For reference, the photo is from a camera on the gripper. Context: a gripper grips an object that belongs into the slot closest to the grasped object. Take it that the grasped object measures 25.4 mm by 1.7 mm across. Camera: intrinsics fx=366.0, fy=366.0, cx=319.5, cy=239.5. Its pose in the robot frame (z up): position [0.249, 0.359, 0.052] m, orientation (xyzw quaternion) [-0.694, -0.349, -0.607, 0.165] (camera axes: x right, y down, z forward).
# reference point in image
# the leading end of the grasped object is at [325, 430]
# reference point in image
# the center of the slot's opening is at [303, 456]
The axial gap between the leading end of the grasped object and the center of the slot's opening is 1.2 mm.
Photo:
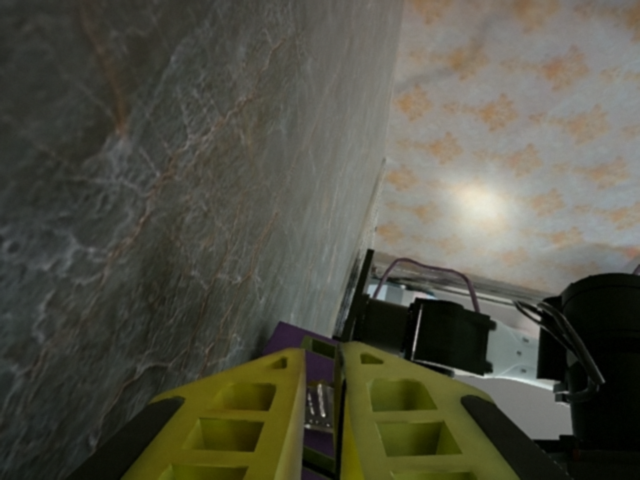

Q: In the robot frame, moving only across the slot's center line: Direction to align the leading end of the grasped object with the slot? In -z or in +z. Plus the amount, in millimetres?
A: 5.4 mm -z
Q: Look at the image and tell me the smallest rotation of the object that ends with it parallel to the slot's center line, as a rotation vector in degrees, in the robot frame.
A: [0, 0, -4]
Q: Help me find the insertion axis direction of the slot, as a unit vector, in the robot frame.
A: [1.00, 0.00, 0.00]
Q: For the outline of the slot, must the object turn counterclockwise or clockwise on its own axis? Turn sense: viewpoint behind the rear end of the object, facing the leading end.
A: clockwise
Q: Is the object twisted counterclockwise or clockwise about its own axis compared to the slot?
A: counterclockwise
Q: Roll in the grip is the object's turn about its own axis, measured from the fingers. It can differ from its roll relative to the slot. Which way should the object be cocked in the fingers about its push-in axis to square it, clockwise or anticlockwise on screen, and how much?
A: anticlockwise, 10°
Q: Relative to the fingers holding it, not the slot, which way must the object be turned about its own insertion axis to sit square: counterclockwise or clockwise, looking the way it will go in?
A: Counterclockwise
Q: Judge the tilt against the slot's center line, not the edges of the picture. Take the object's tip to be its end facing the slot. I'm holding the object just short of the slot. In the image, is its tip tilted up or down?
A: Up
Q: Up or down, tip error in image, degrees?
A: Up 4°
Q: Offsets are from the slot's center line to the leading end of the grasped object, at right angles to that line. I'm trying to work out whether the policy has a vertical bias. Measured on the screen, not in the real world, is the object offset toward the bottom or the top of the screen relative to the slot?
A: Top
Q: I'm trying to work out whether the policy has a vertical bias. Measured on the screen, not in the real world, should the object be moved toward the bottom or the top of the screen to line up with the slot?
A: Bottom
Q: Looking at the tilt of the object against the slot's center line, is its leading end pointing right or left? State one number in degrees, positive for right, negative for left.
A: +1
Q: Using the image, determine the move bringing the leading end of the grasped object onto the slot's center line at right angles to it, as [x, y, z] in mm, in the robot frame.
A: [0.0, -9.6, -5.4]
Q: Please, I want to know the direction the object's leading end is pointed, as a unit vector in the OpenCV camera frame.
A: [0.03, 0.64, 0.77]
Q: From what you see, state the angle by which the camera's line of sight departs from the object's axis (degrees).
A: 12
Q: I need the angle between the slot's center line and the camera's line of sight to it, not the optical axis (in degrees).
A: 13
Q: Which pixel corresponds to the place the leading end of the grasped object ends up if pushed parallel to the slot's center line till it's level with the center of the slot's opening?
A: [325, 431]
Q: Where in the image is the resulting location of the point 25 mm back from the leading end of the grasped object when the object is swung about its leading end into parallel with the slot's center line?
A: [325, 405]
